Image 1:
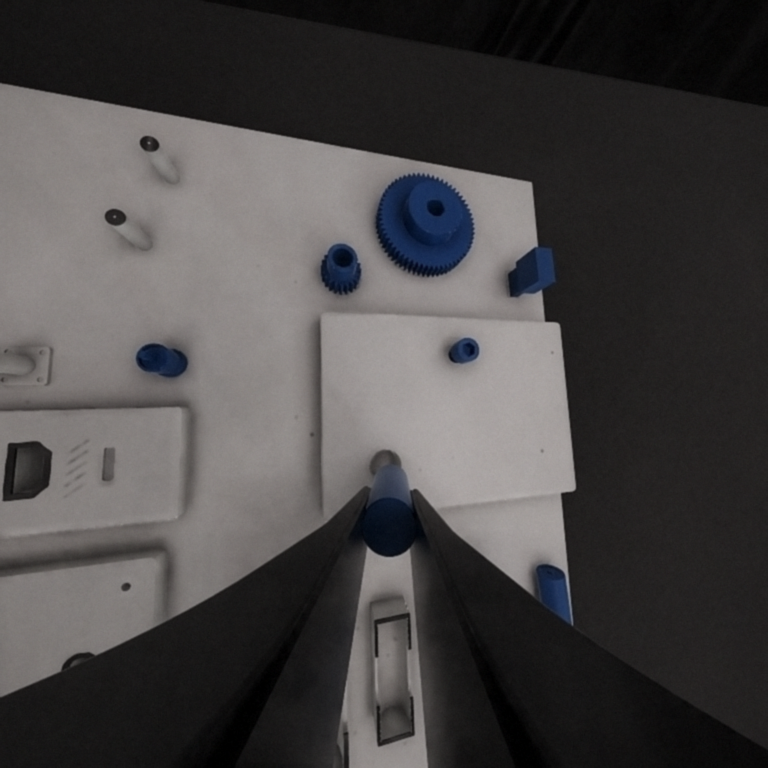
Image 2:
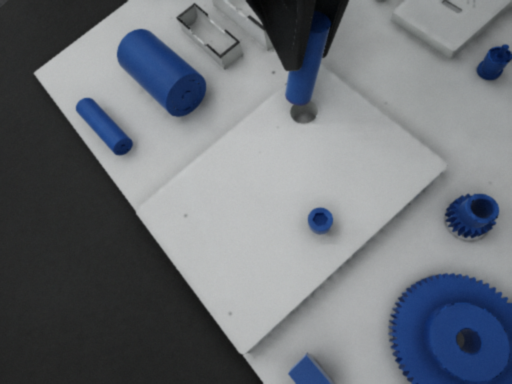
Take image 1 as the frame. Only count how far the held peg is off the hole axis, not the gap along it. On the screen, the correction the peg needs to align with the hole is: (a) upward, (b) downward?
(a) upward

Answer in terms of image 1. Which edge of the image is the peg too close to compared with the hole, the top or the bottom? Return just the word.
bottom

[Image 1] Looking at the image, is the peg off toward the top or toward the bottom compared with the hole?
It's off toward the bottom of the image.

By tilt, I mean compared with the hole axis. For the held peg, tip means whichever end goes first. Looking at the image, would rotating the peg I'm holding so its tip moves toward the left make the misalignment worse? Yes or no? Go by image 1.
No

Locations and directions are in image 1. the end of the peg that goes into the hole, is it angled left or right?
right
